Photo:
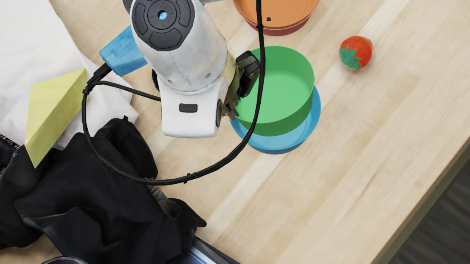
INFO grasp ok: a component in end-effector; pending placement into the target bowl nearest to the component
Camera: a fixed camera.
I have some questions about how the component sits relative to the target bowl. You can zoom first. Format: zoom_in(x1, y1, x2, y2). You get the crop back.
zoom_in(190, 30, 370, 210)
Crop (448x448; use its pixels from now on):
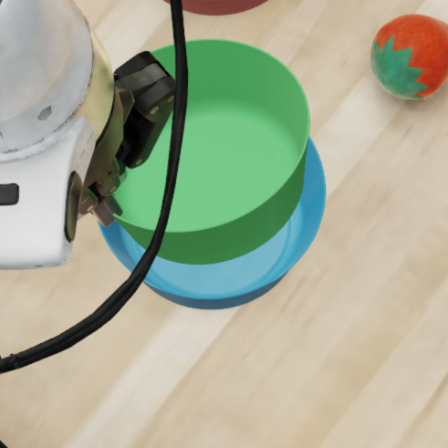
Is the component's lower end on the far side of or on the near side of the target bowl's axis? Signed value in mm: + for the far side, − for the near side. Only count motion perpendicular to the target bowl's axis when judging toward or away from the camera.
-7
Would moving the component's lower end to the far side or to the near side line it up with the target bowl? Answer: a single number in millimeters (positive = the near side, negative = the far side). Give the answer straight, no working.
-7
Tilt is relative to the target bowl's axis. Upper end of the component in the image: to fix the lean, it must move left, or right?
right
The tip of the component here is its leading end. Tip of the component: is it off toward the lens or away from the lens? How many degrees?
Toward the lens, 14°
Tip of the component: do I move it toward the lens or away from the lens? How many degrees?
Away from the lens, 14°
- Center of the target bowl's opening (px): (209, 191)
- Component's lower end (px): (210, 188)
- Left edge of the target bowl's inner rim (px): (95, 199)
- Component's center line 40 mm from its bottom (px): (195, 142)
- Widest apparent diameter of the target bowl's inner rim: 226 px
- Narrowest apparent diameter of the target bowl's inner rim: 209 px
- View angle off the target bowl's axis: 22°
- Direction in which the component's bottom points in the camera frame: [0.21, 0.56, 0.80]
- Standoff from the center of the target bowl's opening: 21 mm
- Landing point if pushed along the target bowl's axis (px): (212, 203)
